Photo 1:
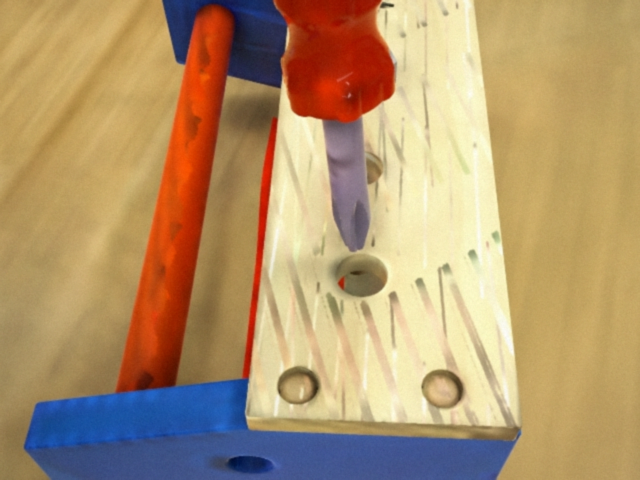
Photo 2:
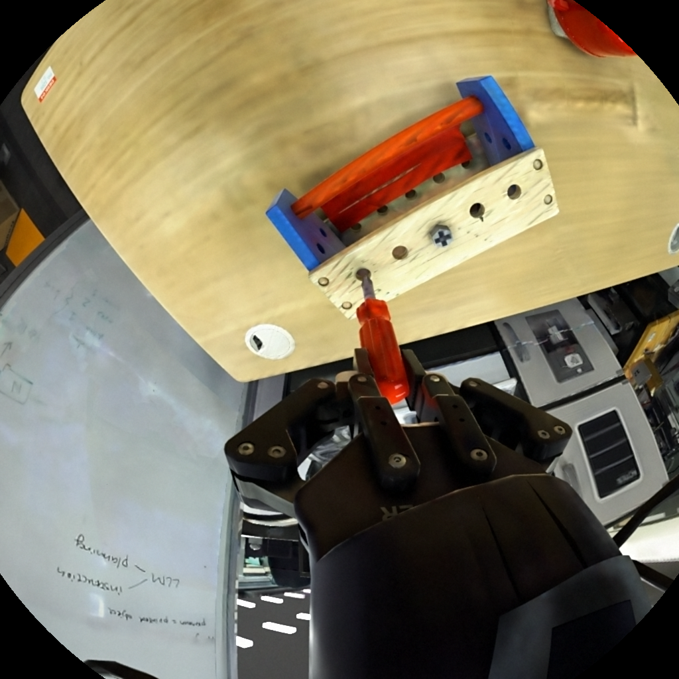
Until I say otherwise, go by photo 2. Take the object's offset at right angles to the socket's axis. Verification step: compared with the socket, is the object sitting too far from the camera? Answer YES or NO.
NO

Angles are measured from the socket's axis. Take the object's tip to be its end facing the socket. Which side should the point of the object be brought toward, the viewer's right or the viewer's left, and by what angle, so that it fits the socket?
The viewer's right, 2.0°

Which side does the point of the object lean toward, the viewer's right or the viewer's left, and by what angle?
The viewer's left, 2.0°

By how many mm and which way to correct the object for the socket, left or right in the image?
1.6 mm left

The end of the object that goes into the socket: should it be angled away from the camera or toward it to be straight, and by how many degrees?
Toward the camera, 7.0°
